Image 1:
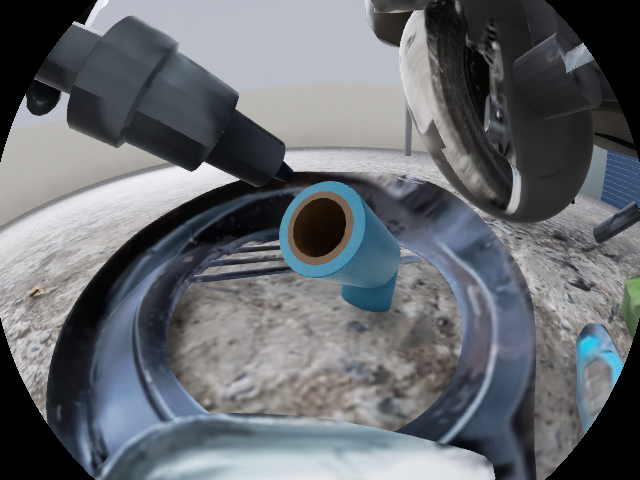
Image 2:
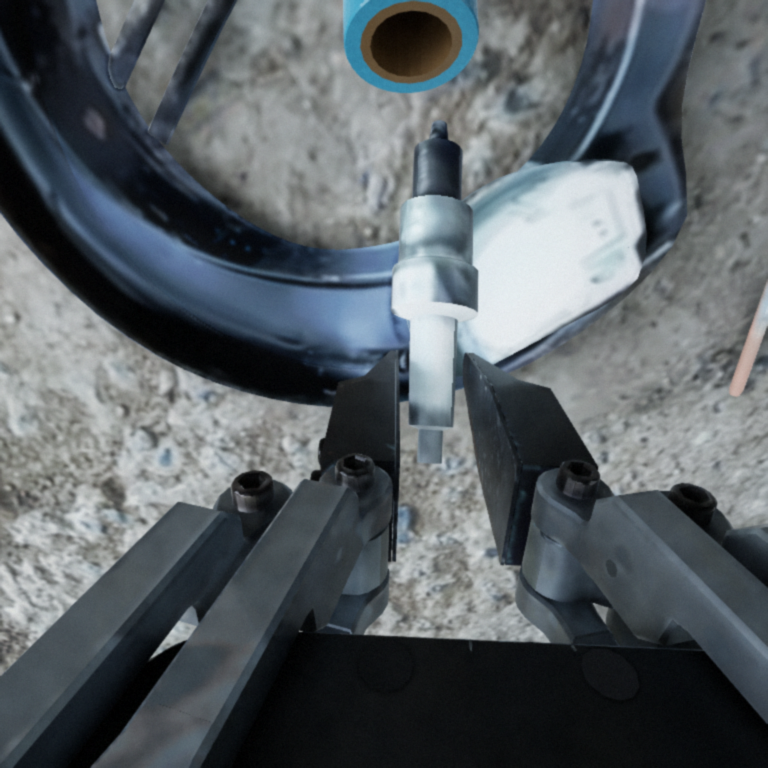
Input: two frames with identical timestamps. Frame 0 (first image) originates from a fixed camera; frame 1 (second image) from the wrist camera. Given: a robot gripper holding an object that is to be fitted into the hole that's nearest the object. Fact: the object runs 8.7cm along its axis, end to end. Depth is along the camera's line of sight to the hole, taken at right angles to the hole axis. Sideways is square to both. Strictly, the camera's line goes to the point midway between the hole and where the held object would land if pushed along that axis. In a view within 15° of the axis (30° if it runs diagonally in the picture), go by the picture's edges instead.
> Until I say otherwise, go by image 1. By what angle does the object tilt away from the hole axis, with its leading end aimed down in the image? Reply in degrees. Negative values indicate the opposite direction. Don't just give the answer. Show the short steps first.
Leading end at (288, 175)
30 mm back along its center line: (185, 113)
If it were straight, that would be at (190, 107)
The difference has a component of 7.7 px down in the image
At about 5.43 px/mm, that's 7.7 / 5.43 = 1.4 mm
Its back end leans asin(1.4 / 30) = 3° that way, so its leading end points up in the image
Answer: -3
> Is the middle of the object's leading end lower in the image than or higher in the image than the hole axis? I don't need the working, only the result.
Higher
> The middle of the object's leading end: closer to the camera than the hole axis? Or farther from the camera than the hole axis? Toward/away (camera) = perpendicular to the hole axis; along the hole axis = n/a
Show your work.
Image 1: leading end at (288, 175), hole at (317, 226)
Image 2: leading end at (439, 124), hole at (411, 46)
Let g be the gap along the axis, d the offset away from image 1's camera, and s the offset downward in image 1
s ≈ -8.0 mm
In image 1 it looks 13.1 mm out along the axis: 0.59 g + 0.8 d + 0.07 s = 13.1
In image 2 it looks 17.3 mm out along the axis: 0.75 g - 0.24 d + 0.62 s = 17.3
Solving: g = 28.4 mm, d = -3.9 mm
Answer: Closer
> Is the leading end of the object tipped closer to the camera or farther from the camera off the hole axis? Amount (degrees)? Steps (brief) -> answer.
If it were straight, the object would be seen about 50° from end-on
It's seen about 52° from end-on
Its back end leans 52 - 50 = 2° farther from the camera, so its leading end points closer to the camera
Answer: Closer, 2 deg
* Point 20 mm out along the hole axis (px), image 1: (283, 206)
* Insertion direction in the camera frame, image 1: [0.50, 0.25, 0.83]
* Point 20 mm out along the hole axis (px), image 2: (413, 112)
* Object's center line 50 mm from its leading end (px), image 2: (434, 314)
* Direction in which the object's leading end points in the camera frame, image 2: [0.03, -0.99, 0.10]
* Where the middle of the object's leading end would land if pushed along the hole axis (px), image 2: (434, 25)
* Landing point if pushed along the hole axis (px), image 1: (337, 213)
